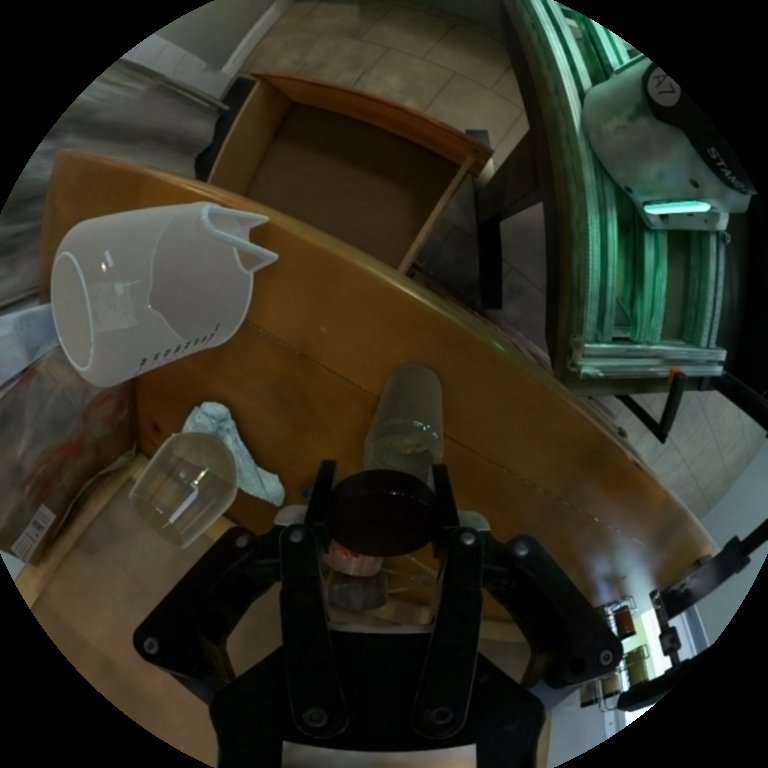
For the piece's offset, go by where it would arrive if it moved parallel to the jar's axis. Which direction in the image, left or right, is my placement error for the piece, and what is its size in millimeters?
Left, 5.0 mm
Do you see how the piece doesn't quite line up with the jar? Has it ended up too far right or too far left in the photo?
It's ended up too far left.
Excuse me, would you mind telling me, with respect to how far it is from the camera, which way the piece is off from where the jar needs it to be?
Too near the camera
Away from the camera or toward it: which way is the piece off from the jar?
toward
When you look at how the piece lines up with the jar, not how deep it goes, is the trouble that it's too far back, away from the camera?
No
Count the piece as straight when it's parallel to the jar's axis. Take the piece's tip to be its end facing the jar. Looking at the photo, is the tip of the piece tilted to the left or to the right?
To the left.
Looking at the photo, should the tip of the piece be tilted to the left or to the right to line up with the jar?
To the right.
